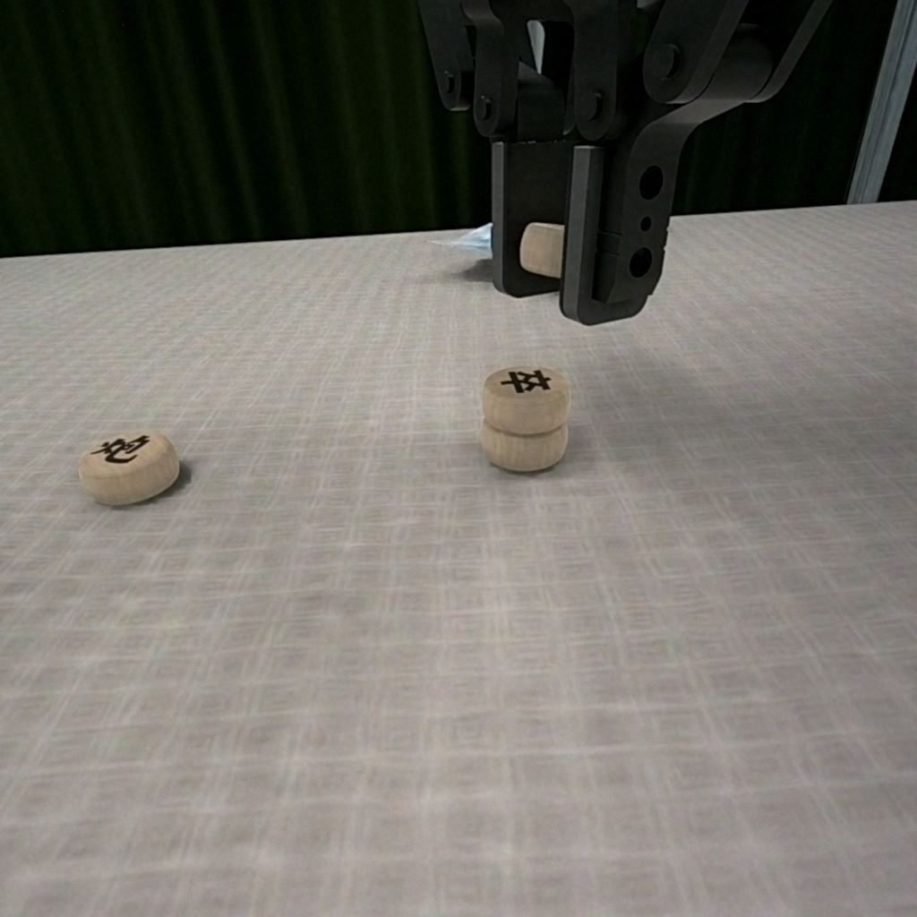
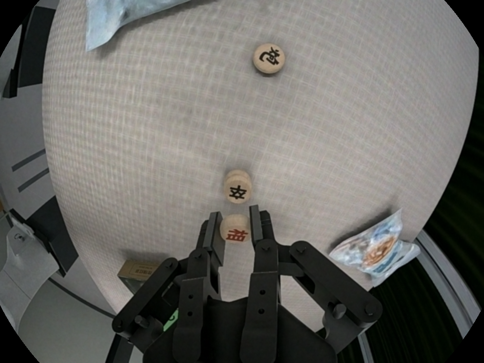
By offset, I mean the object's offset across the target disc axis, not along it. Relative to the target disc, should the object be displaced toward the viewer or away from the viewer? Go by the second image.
Toward the viewer

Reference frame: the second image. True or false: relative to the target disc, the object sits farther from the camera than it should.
True

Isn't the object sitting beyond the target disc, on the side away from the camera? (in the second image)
Yes

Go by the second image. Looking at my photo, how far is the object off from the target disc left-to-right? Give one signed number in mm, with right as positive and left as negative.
+1.3 mm

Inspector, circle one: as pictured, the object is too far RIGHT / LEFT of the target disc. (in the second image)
Right

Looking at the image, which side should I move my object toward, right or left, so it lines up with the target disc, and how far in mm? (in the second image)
Left, 1.3 mm

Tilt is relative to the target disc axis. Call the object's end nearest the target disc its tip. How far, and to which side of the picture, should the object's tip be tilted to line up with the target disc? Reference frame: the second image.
5° to the right

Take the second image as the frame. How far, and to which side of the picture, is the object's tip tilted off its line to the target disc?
5° to the left

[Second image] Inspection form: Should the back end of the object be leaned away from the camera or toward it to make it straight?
The back end should be leaned 11° toward the camera.
